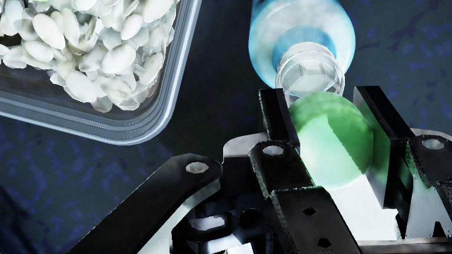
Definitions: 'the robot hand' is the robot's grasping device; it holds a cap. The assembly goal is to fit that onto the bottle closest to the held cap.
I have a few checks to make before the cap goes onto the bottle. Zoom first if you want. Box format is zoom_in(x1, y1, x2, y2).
zoom_in(230, 50, 400, 220)
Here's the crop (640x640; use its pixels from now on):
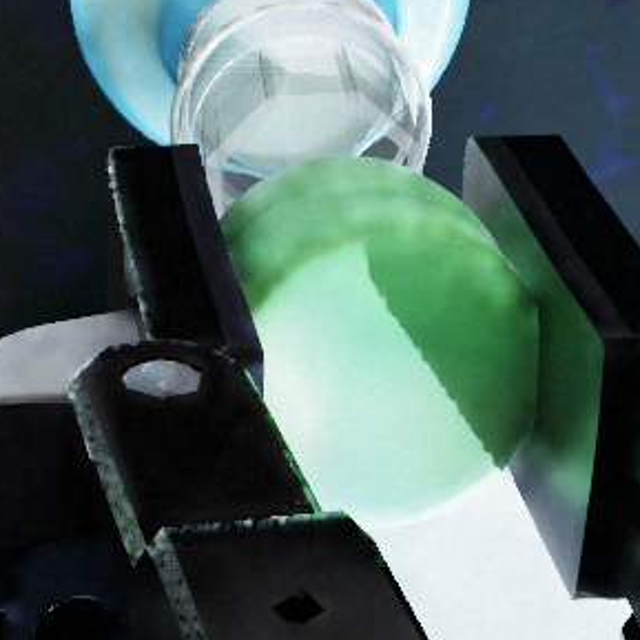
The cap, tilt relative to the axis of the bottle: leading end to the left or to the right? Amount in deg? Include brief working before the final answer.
Leading end at (337, 299)
10 mm back along its center line: (361, 341)
If it were straight, that would be at (349, 353)
The difference has a component of 14.8 px to the right
At about 12.91 px/mm, that's 14.8 / 12.91 = 1.1 mm
Its tail end leans asin(1.1 / 10) = 6° that way, so its leading end points to the left
=> left, 6°
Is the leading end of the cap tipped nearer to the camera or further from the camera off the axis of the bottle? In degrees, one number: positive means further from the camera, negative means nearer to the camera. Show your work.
If it were straight, the cap would be seen about 26° from end-on
It's seen about 23° from end-on
Its tail end leans 26 - 23 = 3° nearer to the camera, so its leading end points further from the camera
=> 3
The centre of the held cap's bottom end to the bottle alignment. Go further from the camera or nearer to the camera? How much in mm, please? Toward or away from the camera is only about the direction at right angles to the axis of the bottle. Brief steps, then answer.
Leading end at (337, 299), bottle at (314, 194)
Gap along the axis ≈ 18.1 mm
Pushed straight on, it lands at (318, 214)
Its miss has a component of 20.6 px further from the camera
Scale that way ≈ 10.11 px/mm
Offset = 20.6 / 10.11 = 2.0 mm
=> nearer, 2.0 mm
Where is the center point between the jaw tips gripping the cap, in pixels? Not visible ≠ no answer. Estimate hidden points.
(327, 247)
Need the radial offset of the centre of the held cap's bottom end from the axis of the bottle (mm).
2.0 mm
